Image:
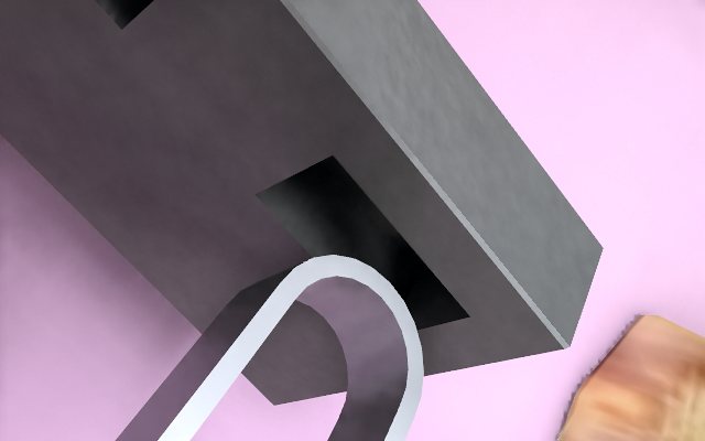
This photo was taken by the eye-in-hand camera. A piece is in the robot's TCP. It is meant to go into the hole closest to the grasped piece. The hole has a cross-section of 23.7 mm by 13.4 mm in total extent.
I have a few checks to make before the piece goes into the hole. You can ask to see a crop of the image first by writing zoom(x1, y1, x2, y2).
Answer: zoom(100, 11, 530, 441)
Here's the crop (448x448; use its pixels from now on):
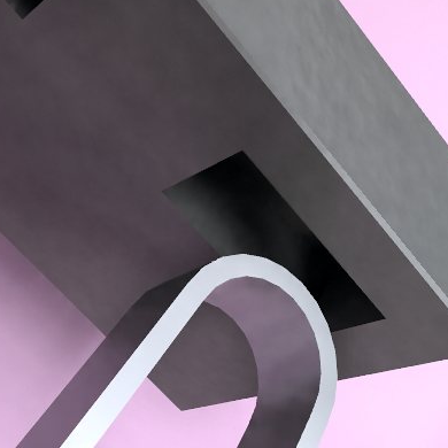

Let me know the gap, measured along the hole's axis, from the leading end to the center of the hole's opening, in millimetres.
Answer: 3

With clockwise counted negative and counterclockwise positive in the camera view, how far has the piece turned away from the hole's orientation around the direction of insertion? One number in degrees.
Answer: +2°

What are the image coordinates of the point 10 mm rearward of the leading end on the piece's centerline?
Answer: x=227, y=365

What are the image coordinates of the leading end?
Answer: x=271, y=294

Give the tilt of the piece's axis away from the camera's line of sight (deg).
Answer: 55

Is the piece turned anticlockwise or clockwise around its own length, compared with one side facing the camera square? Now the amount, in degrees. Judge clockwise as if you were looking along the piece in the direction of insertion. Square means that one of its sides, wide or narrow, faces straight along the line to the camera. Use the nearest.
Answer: 25 degrees clockwise

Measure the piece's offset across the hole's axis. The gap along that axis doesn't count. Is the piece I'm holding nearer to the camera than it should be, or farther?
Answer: It's farther than it should be.

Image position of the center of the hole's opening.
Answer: x=272, y=254

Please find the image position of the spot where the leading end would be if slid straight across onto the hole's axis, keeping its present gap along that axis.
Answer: x=262, y=270

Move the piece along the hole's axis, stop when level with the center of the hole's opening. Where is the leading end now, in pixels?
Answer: x=281, y=278

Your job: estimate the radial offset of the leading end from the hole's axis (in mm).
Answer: 3
